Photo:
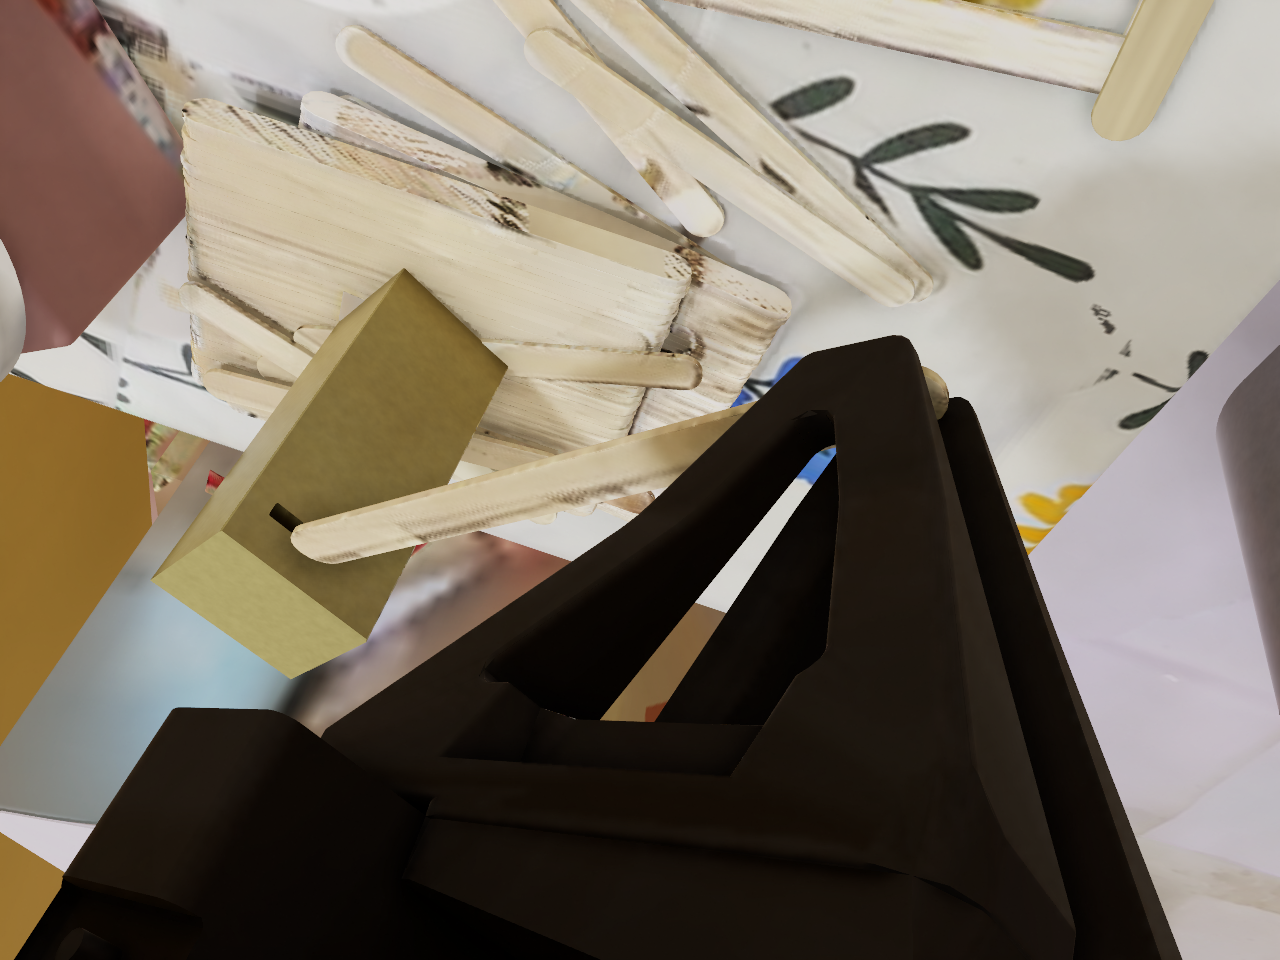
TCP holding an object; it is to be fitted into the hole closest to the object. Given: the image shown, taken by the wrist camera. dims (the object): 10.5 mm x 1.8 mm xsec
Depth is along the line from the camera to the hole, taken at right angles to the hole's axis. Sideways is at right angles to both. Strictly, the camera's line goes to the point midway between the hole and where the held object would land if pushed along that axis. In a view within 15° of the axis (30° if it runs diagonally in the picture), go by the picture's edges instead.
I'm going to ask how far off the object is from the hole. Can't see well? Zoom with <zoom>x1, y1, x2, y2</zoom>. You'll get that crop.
<zoom>120, 390, 460, 730</zoom>
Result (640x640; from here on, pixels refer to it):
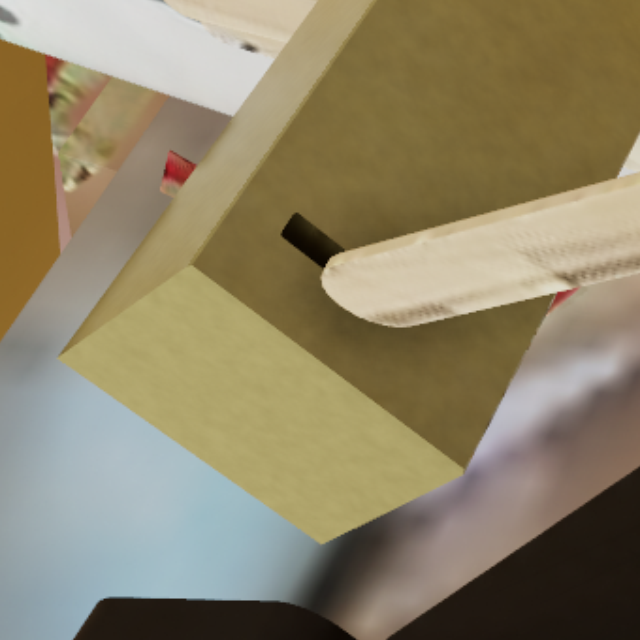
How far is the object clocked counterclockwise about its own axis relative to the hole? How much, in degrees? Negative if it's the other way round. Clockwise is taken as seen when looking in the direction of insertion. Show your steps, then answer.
Across its leading end, its midline runs from [314, 277] to [370, 319]
Matched to the hole, that would run from [316, 273] to [368, 323]
So it's rolled about 8° counterclockwise
Answer: 8
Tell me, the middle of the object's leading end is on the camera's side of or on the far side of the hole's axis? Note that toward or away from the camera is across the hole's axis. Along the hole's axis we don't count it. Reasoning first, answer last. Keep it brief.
Leading end at [342, 298], hole at [334, 259]
Gap along the axis ≈ 11.5 mm
Pushed straight in, it lands at [282, 335]
Its miss has a component of 85.9 px towards the camera
Scale that way ≈ 8.29 px/mm
Offset = 85.9 / 8.29 = 10.4 mm
Answer: Camera's side
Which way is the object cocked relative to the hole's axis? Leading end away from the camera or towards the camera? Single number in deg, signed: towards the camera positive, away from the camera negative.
1
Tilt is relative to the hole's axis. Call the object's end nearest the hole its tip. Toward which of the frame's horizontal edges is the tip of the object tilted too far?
Toward the top edge
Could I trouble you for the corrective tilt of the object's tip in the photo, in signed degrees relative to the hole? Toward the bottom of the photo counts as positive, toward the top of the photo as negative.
+12°
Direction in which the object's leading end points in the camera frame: [-0.81, 0.20, 0.55]
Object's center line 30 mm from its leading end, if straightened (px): [520, 187]
